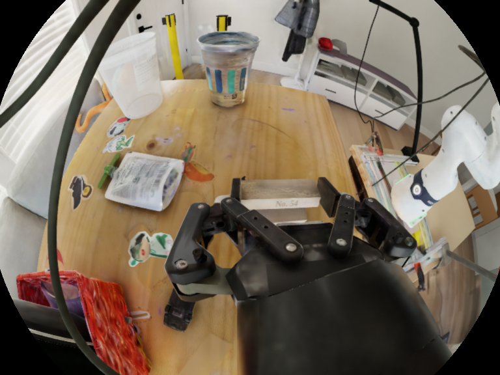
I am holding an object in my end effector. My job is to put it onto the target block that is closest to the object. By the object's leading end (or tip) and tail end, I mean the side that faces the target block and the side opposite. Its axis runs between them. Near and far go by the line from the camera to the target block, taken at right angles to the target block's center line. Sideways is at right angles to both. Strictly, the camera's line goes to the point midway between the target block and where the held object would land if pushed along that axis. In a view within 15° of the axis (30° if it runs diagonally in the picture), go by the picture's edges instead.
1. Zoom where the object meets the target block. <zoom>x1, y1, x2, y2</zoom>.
<zoom>210, 150, 340, 280</zoom>
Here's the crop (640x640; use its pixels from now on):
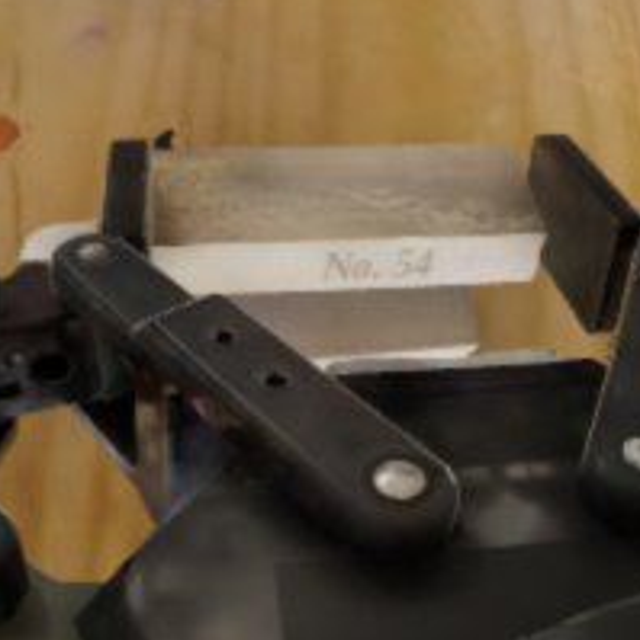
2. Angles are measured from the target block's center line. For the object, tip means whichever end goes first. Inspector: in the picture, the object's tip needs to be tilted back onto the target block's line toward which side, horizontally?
Left
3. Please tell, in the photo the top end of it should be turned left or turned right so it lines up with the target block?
right
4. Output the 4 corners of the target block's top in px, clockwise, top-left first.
(120, 258), (460, 240), (483, 346), (128, 374)
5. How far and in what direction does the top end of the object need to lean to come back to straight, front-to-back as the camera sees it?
13° toward the camera
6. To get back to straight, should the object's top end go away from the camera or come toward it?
Toward
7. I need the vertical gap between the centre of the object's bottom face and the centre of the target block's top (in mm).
17 mm
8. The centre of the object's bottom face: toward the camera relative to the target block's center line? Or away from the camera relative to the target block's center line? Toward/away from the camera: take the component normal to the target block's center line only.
away
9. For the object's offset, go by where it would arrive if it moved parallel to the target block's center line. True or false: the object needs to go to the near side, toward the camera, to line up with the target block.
True
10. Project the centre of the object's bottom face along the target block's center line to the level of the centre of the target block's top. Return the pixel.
(319, 273)
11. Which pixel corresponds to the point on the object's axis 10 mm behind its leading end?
(344, 206)
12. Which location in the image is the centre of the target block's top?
(306, 304)
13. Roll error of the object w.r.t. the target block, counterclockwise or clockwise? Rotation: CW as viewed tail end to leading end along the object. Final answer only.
clockwise
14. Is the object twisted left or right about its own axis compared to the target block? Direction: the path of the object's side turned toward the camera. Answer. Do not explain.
left
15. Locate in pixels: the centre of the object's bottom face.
(337, 241)
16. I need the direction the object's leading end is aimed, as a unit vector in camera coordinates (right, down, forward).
[-0.02, 0.70, 0.71]
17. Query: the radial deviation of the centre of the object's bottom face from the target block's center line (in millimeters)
8 mm
